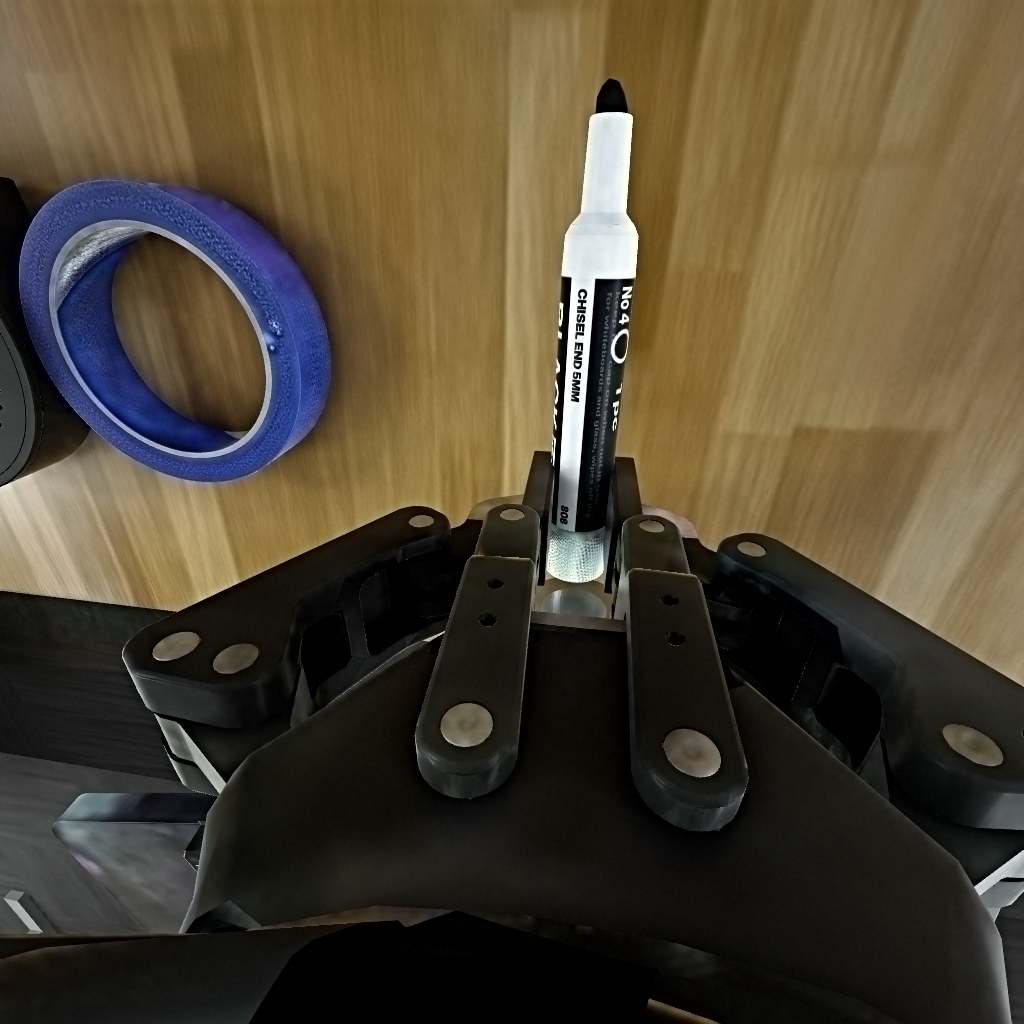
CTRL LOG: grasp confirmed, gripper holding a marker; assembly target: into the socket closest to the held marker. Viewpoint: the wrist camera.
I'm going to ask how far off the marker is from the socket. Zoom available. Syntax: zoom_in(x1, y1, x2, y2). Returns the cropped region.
zoom_in(370, 350, 740, 720)
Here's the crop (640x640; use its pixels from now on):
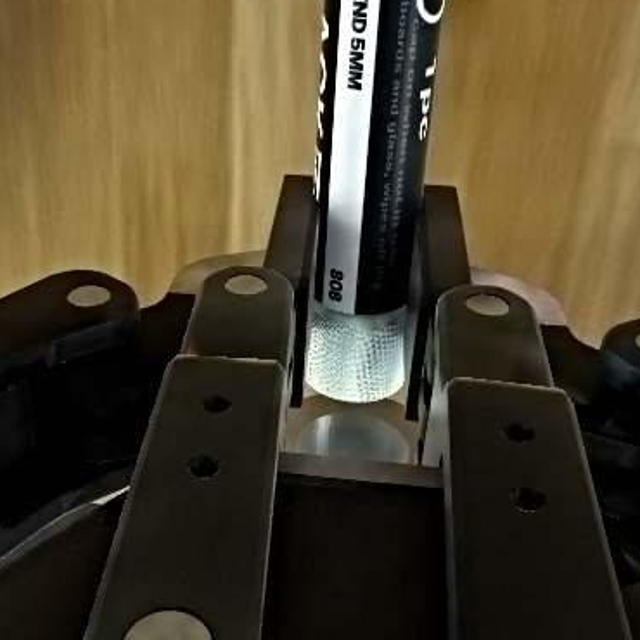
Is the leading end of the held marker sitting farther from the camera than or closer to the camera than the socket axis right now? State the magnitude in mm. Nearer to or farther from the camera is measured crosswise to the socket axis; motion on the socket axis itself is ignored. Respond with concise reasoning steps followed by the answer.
Leading end at [352, 373], socket at [352, 447]
Gap along the axis ≈ 11.3 mm
Pushed straight in, it lands at [349, 424]
Its miss has a component of 22.7 px farther from the camera
Scale that way ≈ 3.47 px/mm
Offset = 22.7 / 3.47 = 6.5 mm
=> 6.5 mm farther
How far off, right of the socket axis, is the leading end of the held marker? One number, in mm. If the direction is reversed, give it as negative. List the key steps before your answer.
Leading end at [352, 373], socket at [352, 447]
Gap along the axis ≈ 11.3 mm
Pushed straight in, it lands at [349, 424]
Its miss has a component of 3.7 px left
Scale that way ≈ 5.59 px/mm
Offset = 3.7 / 5.59 = 0.7 mm
=> -0.7
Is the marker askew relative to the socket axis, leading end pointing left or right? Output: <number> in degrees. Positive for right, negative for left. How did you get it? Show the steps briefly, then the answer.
Leading end at [352, 373]
50 mm back along its center line: [375, 97]
If it were straight, that would be at [369, 98]
The difference has a component of 6.4 px right
At about 6.69 px/mm, that's 6.4 / 6.69 = 1.0 mm
Its tail end leans asin(1.0 / 50) = 1° that way, so its leading end points left
=> -1
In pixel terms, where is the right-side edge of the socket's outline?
[409, 452]
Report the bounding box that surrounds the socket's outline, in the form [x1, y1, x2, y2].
[296, 413, 409, 485]
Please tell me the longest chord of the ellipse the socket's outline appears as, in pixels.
114
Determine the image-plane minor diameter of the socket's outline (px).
72
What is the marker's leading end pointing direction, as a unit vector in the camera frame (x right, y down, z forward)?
[-0.01, 0.88, 0.47]
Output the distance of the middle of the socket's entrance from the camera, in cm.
16.1 cm
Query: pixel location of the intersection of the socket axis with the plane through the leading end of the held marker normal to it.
[355, 394]
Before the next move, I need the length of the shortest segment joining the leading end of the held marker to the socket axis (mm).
6.6
